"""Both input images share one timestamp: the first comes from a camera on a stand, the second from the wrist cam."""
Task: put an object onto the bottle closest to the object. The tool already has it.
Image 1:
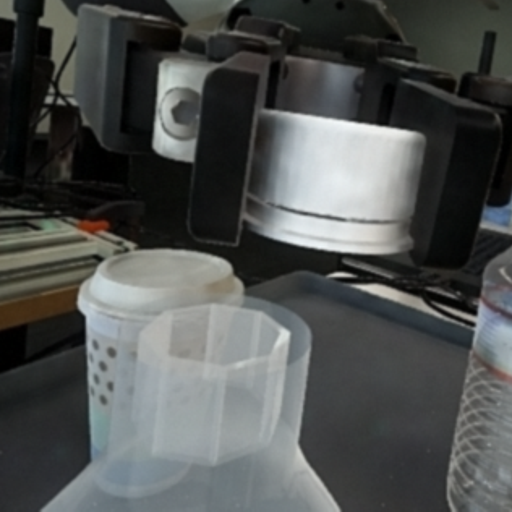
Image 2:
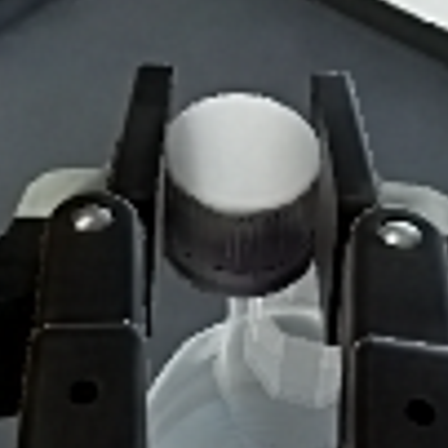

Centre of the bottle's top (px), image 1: [218, 332]
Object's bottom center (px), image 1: [325, 229]
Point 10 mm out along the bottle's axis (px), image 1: [225, 266]
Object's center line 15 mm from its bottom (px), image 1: [340, 130]
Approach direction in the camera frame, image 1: [-0.13, 0.99, 0.10]
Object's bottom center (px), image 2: [236, 226]
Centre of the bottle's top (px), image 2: [310, 293]
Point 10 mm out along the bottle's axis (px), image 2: [316, 248]
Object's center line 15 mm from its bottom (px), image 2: [241, 153]
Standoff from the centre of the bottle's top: 16.4 mm
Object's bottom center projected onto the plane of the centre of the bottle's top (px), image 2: [230, 302]
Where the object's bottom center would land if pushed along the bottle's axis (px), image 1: [311, 332]

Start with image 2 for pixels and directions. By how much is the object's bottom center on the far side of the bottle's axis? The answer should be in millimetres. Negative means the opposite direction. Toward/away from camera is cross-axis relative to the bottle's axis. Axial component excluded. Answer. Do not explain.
-4.3

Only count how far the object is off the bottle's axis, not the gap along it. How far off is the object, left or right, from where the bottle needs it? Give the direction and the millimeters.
13.4 mm left

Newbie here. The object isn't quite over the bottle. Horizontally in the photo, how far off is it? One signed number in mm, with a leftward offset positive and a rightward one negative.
+13.4 mm

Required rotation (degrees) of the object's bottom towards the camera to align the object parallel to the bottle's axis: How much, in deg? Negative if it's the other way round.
1

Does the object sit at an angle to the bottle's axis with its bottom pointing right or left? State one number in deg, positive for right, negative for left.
1

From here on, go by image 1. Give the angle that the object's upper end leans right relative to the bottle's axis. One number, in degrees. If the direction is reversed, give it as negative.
1

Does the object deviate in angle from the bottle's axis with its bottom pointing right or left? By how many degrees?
Left, 1°
